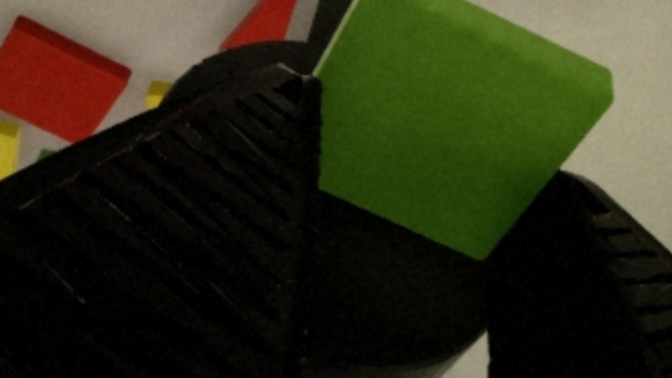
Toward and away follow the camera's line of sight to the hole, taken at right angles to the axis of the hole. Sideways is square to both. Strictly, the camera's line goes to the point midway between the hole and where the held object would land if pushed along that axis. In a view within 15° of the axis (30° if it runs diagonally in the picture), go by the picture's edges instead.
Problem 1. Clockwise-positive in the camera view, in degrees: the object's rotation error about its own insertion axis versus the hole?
5.3°
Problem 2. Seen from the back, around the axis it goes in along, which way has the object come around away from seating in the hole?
Clockwise
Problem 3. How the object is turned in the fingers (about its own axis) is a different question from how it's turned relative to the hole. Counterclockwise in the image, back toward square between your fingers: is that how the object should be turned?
Yes
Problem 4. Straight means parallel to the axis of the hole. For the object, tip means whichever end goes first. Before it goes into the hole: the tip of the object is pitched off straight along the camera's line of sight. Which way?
Toward the lens
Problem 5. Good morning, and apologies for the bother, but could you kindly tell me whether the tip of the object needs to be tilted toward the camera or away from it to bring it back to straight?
Away
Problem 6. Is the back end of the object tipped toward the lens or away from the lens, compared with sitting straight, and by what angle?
Away from the lens, 5.5°
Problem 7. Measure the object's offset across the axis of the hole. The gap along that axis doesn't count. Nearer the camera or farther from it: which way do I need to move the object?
Farther from it.
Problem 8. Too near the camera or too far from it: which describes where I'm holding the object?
Too near the camera.
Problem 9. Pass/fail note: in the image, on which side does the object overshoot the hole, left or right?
Right
